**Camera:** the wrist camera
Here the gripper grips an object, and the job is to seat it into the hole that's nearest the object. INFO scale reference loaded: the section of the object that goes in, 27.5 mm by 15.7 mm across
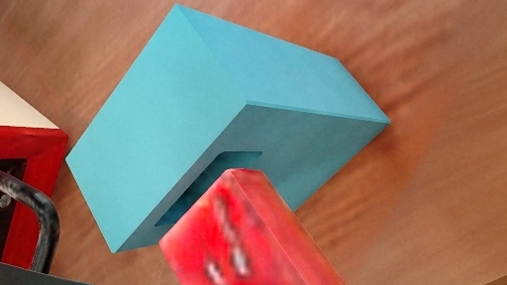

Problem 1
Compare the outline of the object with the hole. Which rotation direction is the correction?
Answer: Counterclockwise
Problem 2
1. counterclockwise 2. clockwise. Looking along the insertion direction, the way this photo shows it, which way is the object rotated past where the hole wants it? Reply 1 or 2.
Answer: 2
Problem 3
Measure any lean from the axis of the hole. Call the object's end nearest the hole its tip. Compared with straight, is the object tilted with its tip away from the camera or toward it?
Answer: It's tilted with its tip away from the camera.
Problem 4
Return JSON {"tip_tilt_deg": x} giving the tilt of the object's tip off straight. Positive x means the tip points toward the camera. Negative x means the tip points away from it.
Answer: {"tip_tilt_deg": -2}
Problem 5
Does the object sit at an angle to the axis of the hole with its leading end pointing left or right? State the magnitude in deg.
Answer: left, 1°
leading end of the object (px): (209, 204)
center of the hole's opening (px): (208, 189)
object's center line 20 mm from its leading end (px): (254, 273)
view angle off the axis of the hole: 68°
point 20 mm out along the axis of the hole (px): (251, 257)
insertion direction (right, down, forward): [-0.53, -0.75, 0.40]
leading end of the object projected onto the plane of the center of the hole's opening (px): (202, 192)
